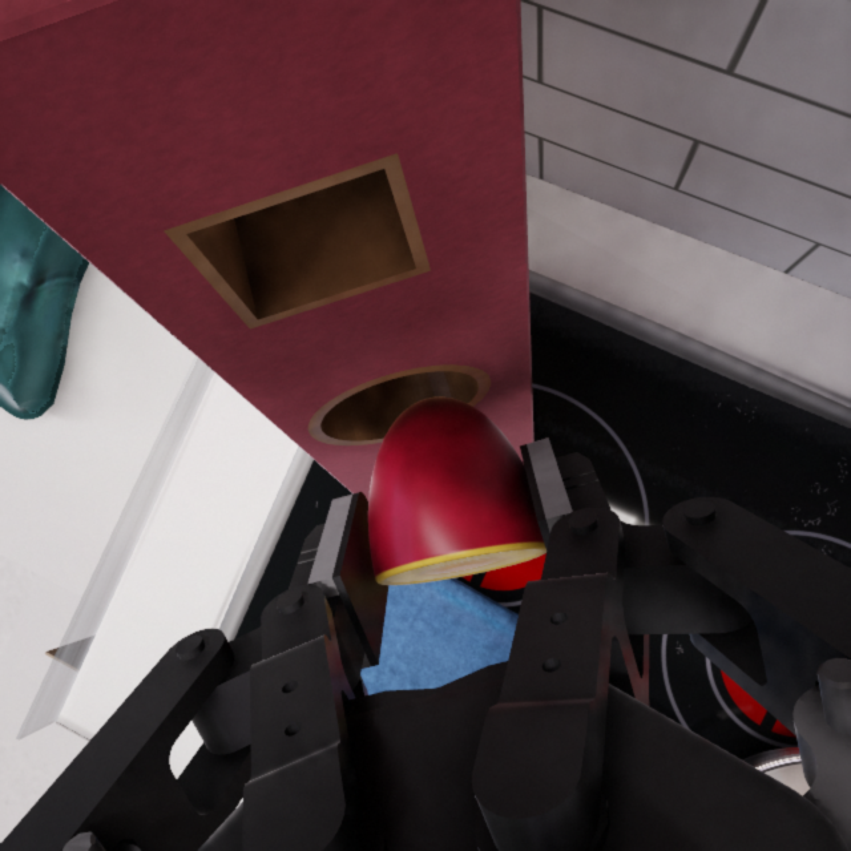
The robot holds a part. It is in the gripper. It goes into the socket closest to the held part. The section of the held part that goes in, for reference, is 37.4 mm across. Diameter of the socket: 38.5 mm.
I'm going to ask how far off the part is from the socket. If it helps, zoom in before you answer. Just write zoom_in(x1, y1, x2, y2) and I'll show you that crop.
zoom_in(260, 340, 650, 730)
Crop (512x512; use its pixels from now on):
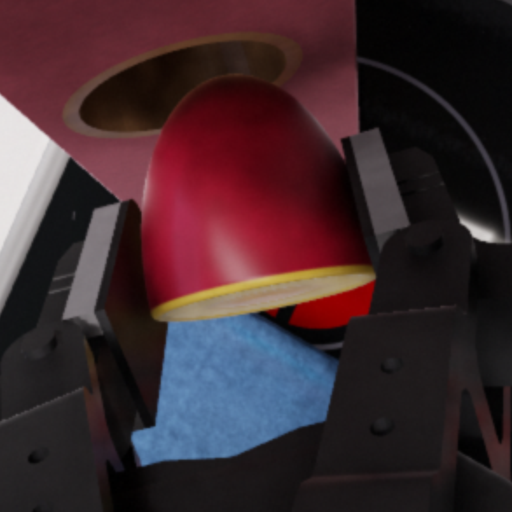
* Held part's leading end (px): (223, 78)
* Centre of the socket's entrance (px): (184, 89)
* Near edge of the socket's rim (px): (170, 51)
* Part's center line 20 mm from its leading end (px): (244, 185)
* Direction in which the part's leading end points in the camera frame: [-0.18, -0.94, 0.29]

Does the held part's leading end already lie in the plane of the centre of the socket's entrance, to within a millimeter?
Yes
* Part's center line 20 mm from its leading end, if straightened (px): (254, 182)
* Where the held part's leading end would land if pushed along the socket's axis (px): (222, 75)

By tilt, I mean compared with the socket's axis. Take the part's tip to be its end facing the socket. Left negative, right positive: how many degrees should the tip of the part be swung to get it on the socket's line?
-5°

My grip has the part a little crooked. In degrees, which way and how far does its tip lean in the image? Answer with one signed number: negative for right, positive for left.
-5°

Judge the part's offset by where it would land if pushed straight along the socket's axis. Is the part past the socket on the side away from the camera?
No

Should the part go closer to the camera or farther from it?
Farther
